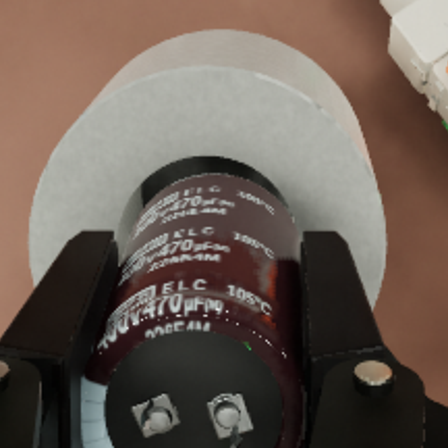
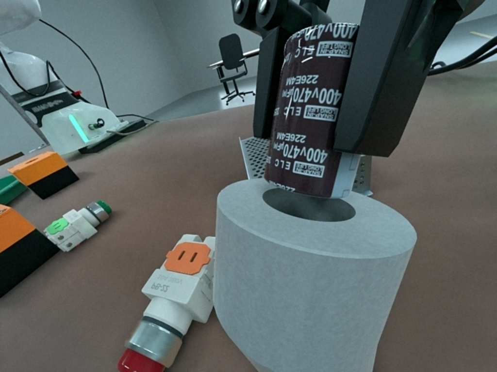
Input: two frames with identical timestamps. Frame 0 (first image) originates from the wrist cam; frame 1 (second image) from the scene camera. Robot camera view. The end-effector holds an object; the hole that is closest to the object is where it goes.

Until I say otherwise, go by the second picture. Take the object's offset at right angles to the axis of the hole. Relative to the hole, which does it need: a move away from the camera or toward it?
toward
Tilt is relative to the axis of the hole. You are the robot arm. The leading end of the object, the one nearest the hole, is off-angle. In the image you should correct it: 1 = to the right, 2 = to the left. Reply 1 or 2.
1
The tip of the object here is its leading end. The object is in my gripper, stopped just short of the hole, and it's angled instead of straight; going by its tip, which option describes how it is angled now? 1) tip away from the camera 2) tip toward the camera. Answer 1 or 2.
2
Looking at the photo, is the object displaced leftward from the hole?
Yes
